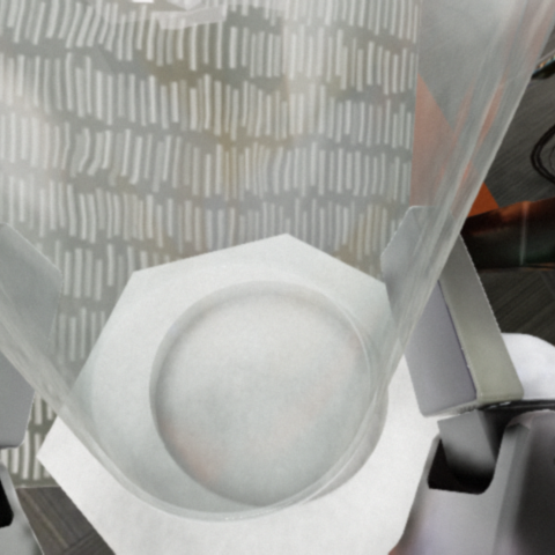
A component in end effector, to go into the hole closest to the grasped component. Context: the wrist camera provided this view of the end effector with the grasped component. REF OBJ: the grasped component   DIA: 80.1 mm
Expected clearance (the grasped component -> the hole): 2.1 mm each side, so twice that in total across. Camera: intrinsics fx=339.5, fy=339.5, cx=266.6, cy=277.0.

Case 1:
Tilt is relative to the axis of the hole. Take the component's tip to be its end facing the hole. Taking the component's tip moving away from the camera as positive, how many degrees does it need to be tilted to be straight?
3°

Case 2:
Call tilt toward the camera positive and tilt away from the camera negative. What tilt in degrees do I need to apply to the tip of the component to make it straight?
-3°

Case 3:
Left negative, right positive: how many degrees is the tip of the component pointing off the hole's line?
2°

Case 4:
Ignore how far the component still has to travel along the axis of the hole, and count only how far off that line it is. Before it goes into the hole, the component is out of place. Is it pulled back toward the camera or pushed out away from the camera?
Pulled back

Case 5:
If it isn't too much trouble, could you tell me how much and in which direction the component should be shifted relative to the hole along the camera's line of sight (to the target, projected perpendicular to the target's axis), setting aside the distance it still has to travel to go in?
9 mm away from the camera
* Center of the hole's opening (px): [270, 367]
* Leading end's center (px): [234, 358]
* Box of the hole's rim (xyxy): [149, 281, 387, 506]
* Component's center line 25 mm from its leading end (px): [228, 301]
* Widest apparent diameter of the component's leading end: 289 px
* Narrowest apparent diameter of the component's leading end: 255 px
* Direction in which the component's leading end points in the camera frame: [-0.01, 0.71, 0.70]
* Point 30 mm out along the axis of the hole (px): [275, 320]

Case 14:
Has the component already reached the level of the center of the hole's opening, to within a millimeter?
No
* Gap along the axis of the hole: 23 mm
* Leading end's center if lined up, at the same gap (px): [273, 333]
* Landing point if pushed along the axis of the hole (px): [236, 391]
